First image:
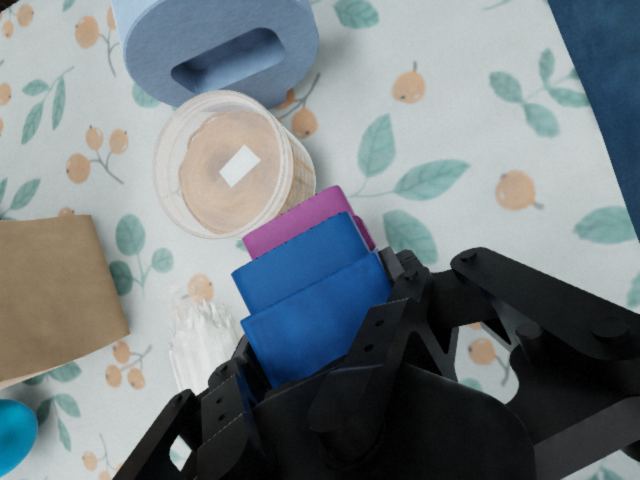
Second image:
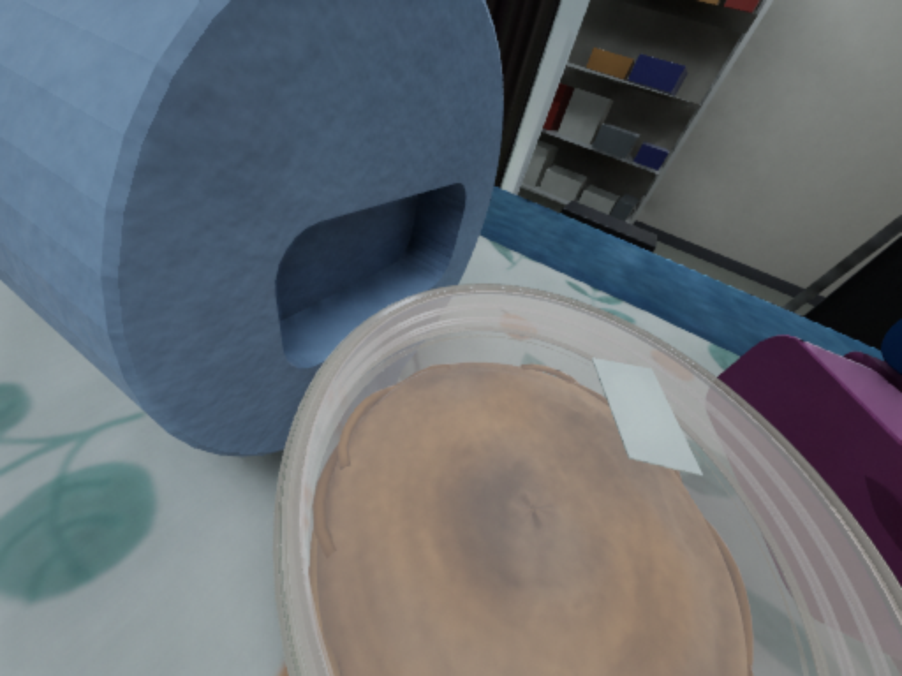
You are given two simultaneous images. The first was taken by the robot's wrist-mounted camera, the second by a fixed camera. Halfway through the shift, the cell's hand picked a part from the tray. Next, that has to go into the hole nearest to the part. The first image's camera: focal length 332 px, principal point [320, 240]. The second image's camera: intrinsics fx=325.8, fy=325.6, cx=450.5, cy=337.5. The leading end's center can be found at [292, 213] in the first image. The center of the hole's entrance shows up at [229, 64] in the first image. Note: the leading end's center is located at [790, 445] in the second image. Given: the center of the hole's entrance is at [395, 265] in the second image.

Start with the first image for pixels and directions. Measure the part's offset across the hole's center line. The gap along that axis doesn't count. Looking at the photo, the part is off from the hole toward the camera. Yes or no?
Yes
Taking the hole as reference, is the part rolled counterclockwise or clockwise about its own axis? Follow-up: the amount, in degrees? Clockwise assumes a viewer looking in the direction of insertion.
clockwise, 3 degrees
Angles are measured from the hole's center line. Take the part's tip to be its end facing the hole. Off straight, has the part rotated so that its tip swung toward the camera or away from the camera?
Away from the camera
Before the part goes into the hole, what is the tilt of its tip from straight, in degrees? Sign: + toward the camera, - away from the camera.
-2°
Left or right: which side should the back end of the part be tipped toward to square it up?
Left
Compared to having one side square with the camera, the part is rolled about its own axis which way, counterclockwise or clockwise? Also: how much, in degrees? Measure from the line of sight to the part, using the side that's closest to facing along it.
counterclockwise, 12 degrees
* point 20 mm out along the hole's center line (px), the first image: [238, 97]
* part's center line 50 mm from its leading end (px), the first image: [335, 297]
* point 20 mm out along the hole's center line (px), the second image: [464, 304]
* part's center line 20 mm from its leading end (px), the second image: [888, 488]
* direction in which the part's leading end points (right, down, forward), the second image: [-0.91, -0.40, 0.07]
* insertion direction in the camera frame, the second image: [-0.83, -0.49, 0.25]
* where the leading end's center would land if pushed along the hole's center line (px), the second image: [424, 253]
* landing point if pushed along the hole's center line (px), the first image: [250, 56]
